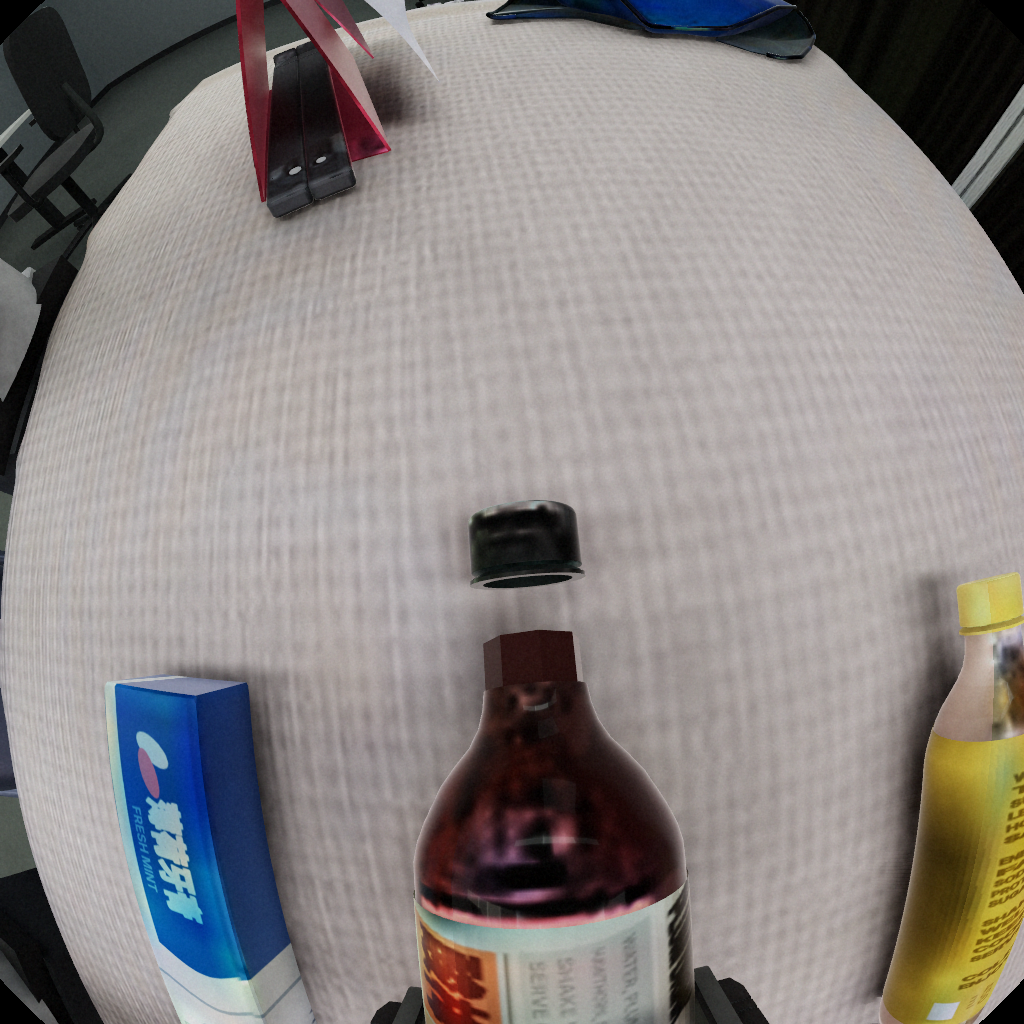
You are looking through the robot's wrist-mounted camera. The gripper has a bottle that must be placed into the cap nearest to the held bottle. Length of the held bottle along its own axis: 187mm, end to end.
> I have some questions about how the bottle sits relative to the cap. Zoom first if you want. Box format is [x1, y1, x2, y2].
[250, 490, 720, 960]
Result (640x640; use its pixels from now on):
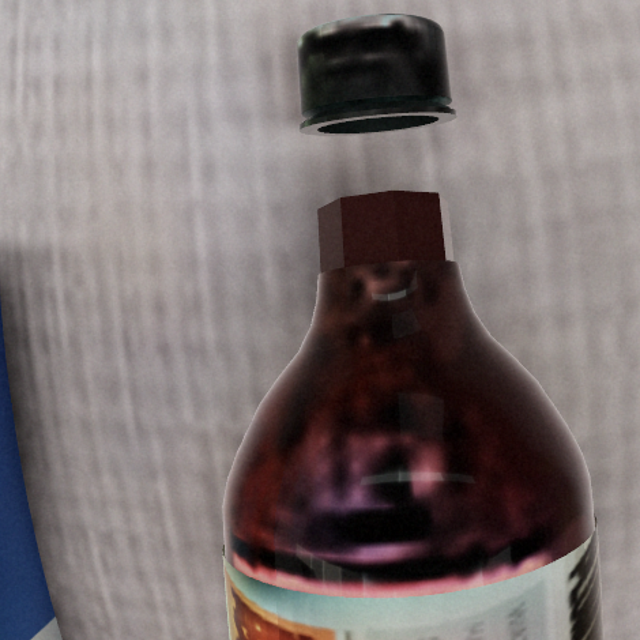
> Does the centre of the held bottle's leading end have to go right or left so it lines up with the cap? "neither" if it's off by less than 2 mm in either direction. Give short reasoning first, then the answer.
Leading end at (383, 206), cap at (378, 125)
Gap along the axis ≈ 15.2 mm
Pushed straight in, it lands at (376, 124)
Its miss has a component of 2.4 px left
Scale that way ≈ 5.37 px/mm
Offset = 2.4 / 5.37 = 0.4 mm
Answer: neither
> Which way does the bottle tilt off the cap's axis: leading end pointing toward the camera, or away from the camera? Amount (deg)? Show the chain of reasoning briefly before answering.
If it were straight, the bottle would be seen about 90° from end-on
It's seen about 77° from end-on
Its back end leans 90 - 77 = 13° toward the camera, so its leading end points away from the camera
Answer: away, 13°
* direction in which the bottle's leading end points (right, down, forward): [-0.07, -0.87, 0.48]
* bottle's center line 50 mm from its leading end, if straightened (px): (405, 461)
